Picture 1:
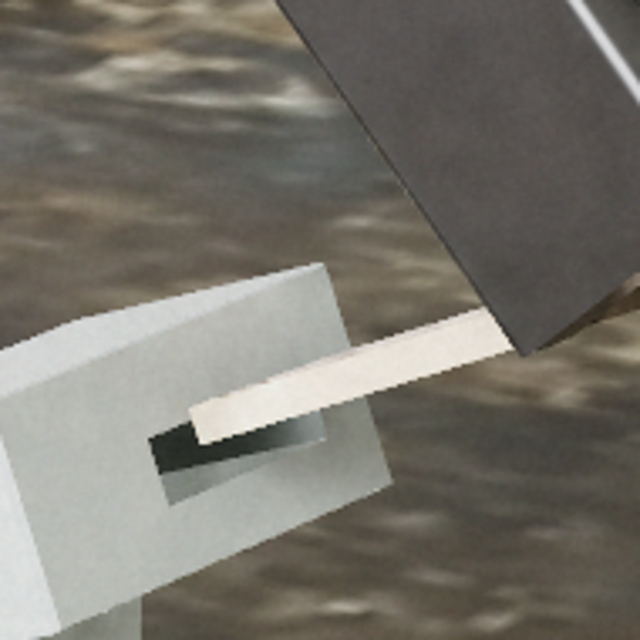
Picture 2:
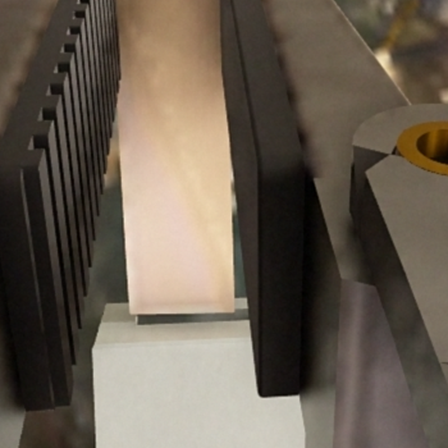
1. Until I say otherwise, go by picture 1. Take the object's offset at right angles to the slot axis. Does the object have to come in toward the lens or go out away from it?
in
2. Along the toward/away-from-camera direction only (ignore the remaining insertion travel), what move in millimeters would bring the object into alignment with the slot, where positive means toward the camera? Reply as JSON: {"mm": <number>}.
{"mm": 2}
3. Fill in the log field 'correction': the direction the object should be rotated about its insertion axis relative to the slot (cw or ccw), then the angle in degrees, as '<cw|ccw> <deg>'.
ccw 2.0
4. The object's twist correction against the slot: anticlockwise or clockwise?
The twist correction is anticlockwise.
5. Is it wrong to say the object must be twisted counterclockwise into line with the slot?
No
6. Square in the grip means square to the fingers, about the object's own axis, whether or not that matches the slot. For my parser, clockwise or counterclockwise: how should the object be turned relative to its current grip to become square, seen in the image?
counterclockwise
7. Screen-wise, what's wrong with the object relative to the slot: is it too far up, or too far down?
It's too far up on the screen.
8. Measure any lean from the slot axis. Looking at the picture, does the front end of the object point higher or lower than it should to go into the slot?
lower
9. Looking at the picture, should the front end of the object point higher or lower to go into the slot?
higher
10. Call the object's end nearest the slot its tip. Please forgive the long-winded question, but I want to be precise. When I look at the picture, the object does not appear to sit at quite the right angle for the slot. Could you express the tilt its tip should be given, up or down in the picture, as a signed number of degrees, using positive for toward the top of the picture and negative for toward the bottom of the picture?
+3.5°
